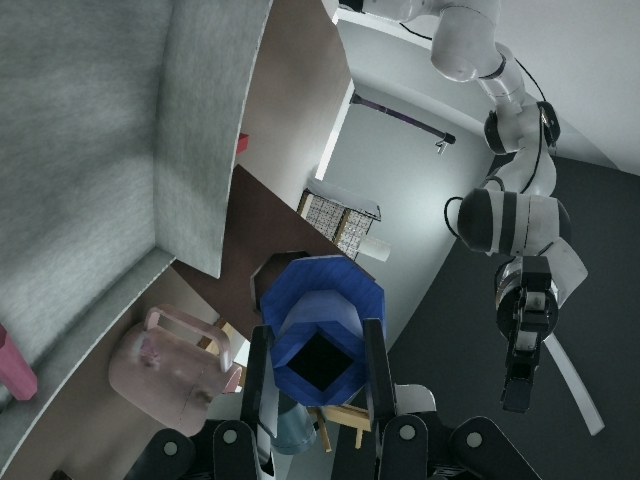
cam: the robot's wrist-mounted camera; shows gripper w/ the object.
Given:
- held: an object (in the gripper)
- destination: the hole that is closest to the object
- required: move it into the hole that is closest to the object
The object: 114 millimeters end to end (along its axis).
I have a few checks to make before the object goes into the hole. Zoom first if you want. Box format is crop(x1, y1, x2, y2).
crop(190, 190, 440, 440)
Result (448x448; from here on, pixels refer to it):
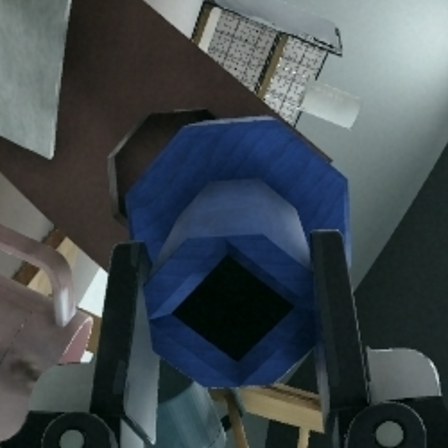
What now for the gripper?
Tilt the object's back end 6° toward the top of the picture, pivoting on its leading end. Shift the object 27 mm left and 2 mm toward the top of the picture. Then guide it straight in.
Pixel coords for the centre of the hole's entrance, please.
(180, 183)
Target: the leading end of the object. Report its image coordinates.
(242, 189)
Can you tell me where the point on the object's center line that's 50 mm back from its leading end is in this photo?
(239, 224)
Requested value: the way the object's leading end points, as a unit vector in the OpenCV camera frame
[0.04, -0.03, 1.00]
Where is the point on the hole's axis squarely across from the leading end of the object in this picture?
(177, 185)
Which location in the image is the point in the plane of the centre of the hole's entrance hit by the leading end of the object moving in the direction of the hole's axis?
(242, 187)
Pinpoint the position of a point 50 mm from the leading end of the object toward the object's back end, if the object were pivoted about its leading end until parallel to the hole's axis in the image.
(244, 207)
